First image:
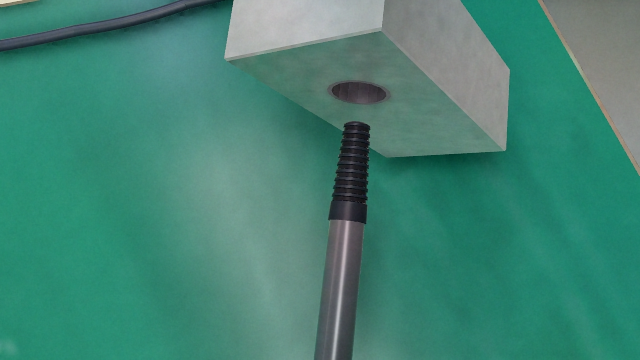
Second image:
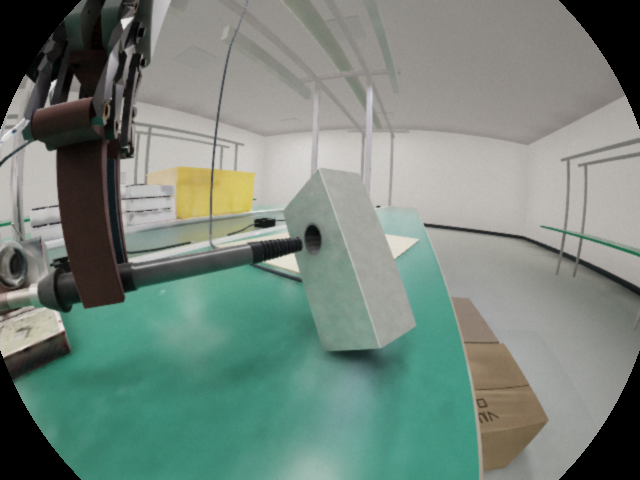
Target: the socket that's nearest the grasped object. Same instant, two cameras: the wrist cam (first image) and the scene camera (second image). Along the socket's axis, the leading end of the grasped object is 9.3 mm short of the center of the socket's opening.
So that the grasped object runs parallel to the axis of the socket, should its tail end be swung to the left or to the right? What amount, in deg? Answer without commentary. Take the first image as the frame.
0°
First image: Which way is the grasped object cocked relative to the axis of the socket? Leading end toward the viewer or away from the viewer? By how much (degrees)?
toward, 5°
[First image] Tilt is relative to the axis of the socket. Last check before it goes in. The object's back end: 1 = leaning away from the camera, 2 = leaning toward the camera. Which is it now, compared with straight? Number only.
1
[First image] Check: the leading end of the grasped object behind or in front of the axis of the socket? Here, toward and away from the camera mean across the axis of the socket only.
behind
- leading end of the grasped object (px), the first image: (357, 123)
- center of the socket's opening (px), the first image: (358, 93)
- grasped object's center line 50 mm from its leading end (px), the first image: (340, 284)
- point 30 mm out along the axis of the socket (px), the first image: (348, 186)
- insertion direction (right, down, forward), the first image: [0.12, -0.97, 0.22]
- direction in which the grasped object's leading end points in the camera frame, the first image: [0.11, -0.98, 0.14]
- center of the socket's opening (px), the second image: (312, 239)
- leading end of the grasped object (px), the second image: (299, 243)
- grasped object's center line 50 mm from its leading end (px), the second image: (214, 260)
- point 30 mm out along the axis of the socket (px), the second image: (266, 243)
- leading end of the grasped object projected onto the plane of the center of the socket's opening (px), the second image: (313, 242)
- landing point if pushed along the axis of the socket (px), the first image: (360, 95)
